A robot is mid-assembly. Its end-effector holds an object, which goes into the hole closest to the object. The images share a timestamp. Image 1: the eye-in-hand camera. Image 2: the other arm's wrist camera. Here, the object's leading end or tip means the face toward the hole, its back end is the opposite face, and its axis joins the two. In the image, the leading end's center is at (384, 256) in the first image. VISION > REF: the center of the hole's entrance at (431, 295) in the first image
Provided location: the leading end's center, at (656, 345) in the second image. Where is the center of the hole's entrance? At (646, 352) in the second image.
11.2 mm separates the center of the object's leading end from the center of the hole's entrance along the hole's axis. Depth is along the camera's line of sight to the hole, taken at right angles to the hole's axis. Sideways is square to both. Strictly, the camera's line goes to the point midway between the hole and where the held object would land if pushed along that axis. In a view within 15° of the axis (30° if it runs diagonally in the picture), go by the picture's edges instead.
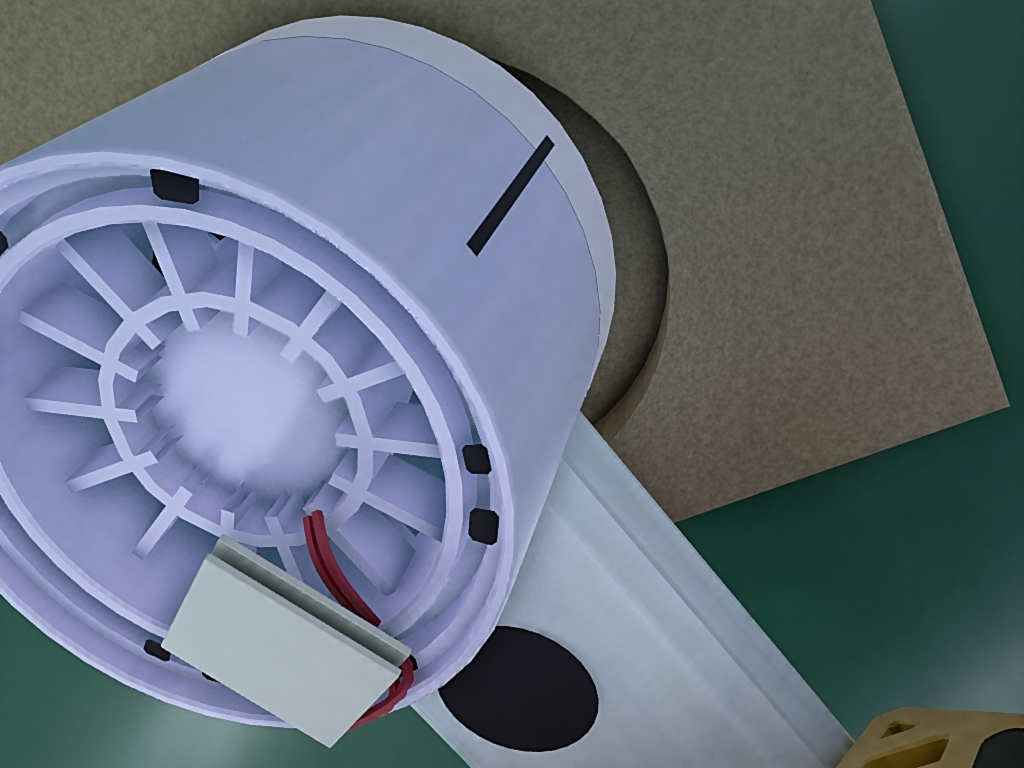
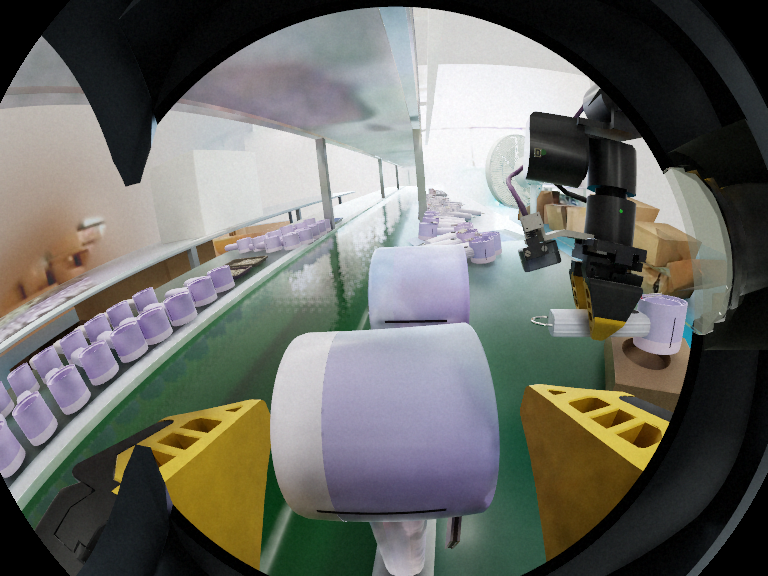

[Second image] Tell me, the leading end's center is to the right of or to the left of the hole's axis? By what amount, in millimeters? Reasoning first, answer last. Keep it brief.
Leading end at (656, 345), hole at (646, 352)
Gap along the axis ≈ 11.2 mm
Pushed straight in, it lands at (653, 353)
Its miss has a component of 6.5 px to the right
Scale that way ≈ 0.74 px/mm
Offset = 6.5 / 0.74 = 8.8 mm
=> right, 8.8 mm

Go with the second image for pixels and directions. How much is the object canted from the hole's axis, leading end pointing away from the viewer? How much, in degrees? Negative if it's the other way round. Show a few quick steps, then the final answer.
If it were straight, the object would be seen about 64° from end-on
It's seen about 72° from end-on
Its back end leans 72 - 64 = 8° away from the viewer, so its leading end points toward the viewer
=> -8

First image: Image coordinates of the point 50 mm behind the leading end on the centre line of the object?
(207, 457)

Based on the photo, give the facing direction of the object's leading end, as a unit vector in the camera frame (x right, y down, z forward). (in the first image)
[0.24, -0.48, 0.84]

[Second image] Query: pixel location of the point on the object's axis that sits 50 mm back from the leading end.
(662, 302)

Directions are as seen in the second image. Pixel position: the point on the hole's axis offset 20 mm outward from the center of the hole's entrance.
(651, 337)

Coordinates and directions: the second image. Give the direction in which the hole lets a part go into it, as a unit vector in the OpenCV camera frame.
[0.09, 0.93, 0.36]

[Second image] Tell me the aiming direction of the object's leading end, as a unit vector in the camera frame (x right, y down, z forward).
[0.06, 0.98, 0.17]

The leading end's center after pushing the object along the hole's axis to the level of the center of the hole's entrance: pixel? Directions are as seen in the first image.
(401, 238)

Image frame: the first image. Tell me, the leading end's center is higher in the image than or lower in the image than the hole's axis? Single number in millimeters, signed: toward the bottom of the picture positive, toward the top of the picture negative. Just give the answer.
-8.4

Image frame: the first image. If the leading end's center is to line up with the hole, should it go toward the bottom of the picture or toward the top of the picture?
down

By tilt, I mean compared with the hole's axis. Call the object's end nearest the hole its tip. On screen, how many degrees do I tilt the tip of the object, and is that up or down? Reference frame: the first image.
9°, down
